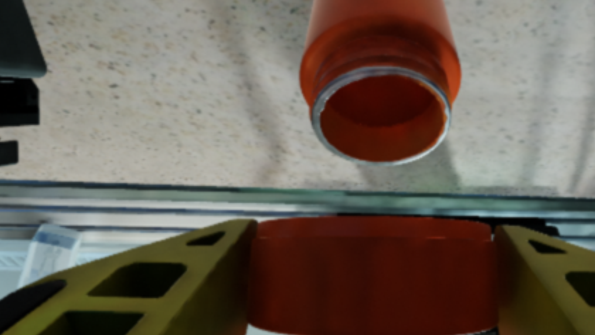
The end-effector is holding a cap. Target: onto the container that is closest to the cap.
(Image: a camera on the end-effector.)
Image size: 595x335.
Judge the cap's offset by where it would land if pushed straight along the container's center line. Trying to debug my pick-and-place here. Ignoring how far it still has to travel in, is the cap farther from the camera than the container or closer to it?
Closer

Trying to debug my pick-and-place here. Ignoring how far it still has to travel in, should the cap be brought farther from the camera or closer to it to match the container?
Farther

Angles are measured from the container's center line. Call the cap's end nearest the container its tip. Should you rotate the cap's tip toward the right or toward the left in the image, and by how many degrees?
Toward the left, 1.6°

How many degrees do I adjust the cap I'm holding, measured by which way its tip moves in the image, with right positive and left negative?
-1.6°

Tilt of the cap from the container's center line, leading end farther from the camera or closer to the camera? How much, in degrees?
Closer, 26.0 degrees

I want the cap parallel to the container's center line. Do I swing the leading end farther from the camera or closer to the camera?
Farther
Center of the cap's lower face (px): (374, 226)
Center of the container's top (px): (381, 123)
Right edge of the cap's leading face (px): (487, 227)
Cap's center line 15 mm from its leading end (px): (373, 301)
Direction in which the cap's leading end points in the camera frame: [0.01, -0.94, 0.35]

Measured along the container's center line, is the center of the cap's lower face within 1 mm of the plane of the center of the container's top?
No
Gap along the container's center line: 36 mm
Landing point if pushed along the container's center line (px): (373, 110)
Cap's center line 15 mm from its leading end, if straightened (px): (375, 296)
